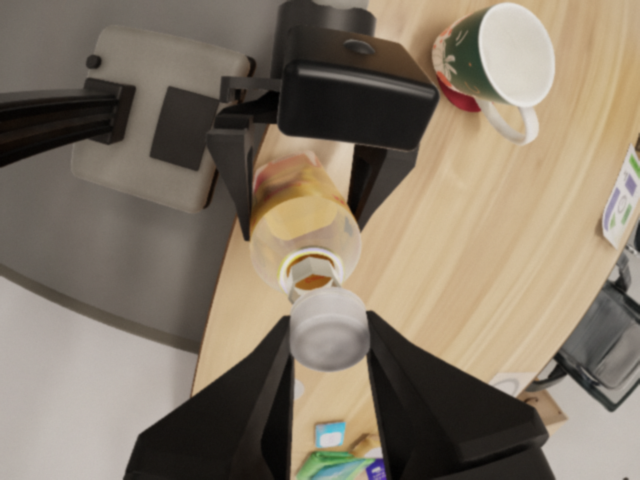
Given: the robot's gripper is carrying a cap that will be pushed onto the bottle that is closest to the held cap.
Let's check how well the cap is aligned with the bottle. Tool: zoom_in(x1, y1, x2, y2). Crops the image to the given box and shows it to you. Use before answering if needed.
zoom_in(250, 250, 380, 380)
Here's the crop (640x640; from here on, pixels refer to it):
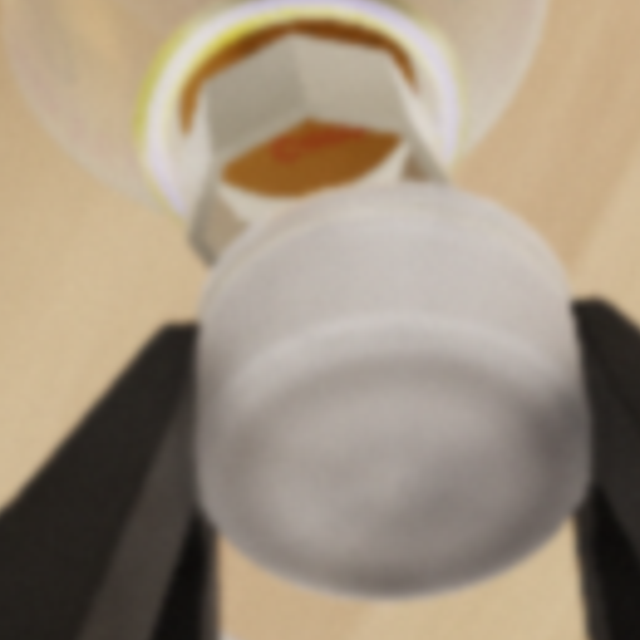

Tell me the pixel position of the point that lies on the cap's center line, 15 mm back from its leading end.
[394, 471]

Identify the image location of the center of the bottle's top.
[323, 219]

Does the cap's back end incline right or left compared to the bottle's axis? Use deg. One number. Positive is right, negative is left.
-7

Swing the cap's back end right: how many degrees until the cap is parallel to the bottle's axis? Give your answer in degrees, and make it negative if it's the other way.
7

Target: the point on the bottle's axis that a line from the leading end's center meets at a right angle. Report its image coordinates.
[350, 341]

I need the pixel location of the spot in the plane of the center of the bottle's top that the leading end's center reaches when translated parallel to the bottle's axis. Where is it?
[355, 215]

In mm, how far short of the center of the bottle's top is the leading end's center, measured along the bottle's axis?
16.7 mm

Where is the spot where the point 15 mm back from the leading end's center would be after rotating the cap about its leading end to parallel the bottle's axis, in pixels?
[419, 470]

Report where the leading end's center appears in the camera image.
[386, 337]
